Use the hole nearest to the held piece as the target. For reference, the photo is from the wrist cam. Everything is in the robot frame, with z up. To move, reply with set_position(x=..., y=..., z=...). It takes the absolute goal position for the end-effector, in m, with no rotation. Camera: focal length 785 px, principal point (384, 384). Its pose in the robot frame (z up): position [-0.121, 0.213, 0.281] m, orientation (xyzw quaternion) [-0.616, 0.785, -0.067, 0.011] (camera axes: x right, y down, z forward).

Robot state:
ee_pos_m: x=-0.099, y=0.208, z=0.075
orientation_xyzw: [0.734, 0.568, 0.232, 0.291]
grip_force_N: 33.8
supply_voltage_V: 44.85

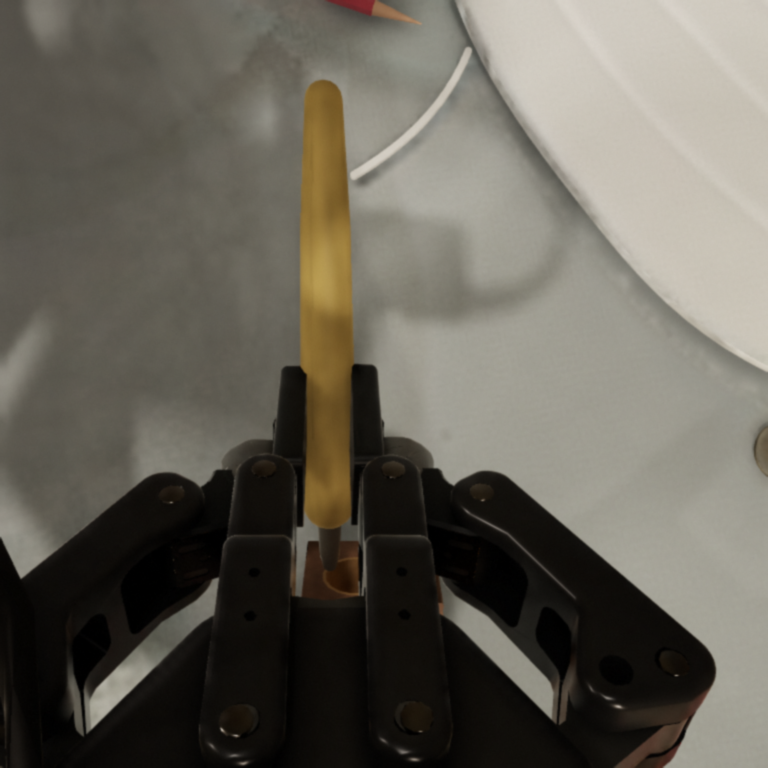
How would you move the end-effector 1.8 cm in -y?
set_position(x=-0.099, y=0.190, z=0.075)
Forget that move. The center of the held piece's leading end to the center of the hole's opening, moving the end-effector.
set_position(x=-0.103, y=0.201, z=0.077)
